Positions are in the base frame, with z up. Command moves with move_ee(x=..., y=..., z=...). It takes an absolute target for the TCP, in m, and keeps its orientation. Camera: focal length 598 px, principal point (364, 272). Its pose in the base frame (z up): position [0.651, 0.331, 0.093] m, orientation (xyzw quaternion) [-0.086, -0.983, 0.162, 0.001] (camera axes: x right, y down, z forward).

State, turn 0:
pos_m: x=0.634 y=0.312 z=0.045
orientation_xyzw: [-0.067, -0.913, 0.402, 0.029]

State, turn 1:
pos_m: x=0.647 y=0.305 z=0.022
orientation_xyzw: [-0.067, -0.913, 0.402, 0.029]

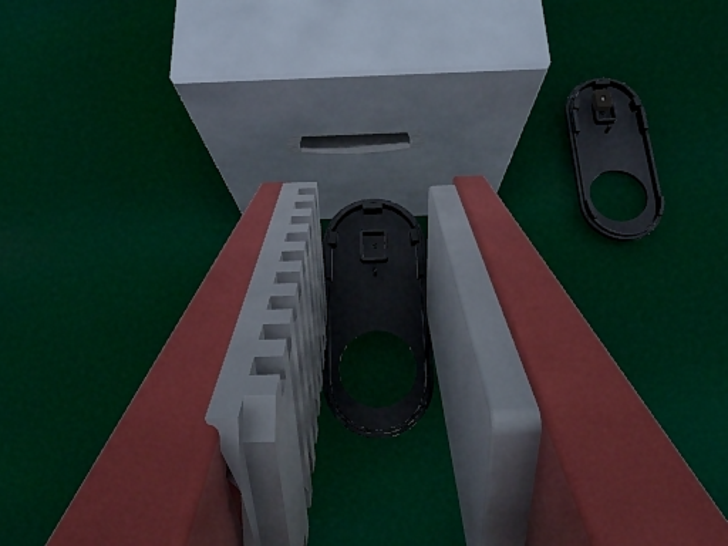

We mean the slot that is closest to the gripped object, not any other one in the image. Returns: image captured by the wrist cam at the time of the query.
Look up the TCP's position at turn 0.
x=0.634 y=0.312 z=0.045
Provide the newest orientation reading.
[-0.067, -0.913, 0.402, 0.029]
